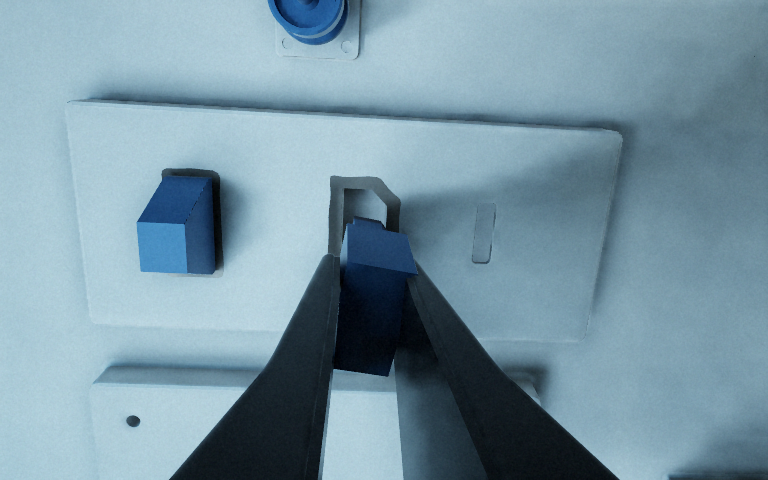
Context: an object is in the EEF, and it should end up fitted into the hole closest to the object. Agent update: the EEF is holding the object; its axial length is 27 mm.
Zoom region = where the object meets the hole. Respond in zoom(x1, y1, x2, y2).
zoom(250, 150, 460, 360)
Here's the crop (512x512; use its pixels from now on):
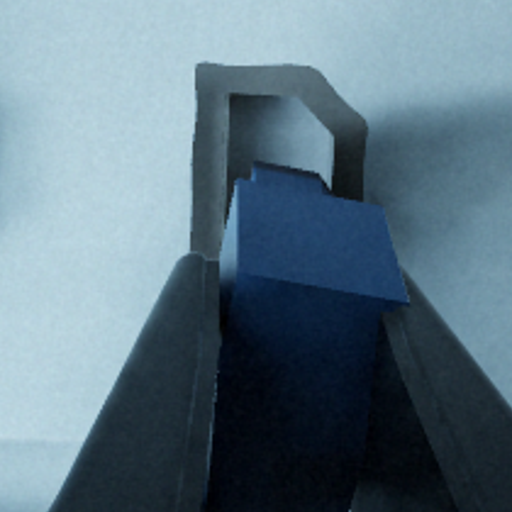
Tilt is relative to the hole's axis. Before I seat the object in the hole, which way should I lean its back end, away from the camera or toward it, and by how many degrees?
Toward the camera, by 7 degrees.
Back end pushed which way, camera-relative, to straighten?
Toward the camera.
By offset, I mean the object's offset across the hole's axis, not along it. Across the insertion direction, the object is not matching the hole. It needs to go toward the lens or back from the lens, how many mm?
Toward the lens, 4.2 mm.
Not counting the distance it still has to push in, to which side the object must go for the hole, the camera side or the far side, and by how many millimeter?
To the camera side, 4.2 mm.
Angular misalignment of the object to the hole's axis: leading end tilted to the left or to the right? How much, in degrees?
Left, 2 deg
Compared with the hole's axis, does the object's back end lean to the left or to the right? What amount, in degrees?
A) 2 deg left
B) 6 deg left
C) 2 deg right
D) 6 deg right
C
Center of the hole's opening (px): (276, 195)
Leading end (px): (277, 253)
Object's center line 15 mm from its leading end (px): (283, 337)
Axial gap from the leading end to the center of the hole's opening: 0.0040 m
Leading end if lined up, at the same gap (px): (276, 208)
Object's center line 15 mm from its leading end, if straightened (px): (276, 314)
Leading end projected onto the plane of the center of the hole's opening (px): (277, 240)
